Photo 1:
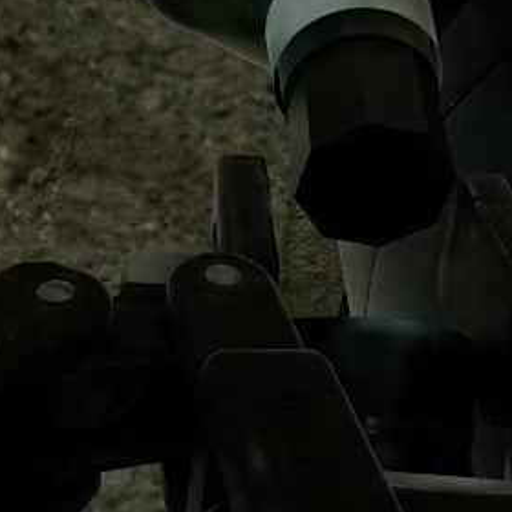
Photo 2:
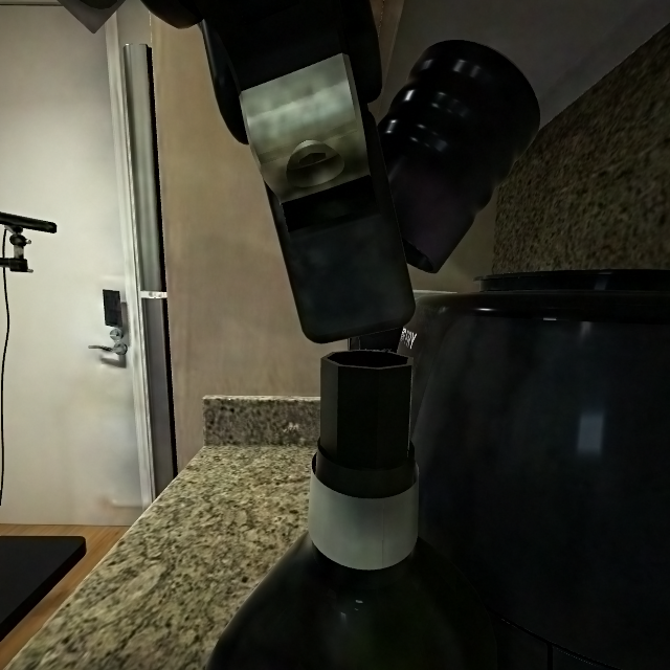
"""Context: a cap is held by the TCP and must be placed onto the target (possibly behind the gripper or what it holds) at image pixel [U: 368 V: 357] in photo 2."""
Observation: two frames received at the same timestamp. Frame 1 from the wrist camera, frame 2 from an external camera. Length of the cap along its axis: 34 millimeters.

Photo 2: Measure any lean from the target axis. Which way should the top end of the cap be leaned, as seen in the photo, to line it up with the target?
Left

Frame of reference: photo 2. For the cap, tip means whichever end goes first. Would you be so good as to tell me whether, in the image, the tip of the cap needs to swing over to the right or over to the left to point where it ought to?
It needs to swing 33° over to the right.

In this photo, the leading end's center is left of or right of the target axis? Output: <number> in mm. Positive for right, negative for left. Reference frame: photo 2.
3.0

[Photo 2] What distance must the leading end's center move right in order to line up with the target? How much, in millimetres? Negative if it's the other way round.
-3.0

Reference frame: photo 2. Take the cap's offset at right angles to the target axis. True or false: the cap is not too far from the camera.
True

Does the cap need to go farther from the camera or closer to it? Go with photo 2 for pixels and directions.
Farther from the camera, by 4.6 mm.
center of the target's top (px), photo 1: (373, 188)
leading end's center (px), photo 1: (359, 340)
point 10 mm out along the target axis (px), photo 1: (380, 228)
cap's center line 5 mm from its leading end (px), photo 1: (358, 375)
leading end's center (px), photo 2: (383, 238)
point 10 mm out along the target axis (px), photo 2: (369, 321)
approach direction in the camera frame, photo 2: [-0.01, 0.99, 0.13]
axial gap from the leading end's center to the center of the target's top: 30.9 mm
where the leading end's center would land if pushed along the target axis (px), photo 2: (379, 362)
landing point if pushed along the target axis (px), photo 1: (342, 201)
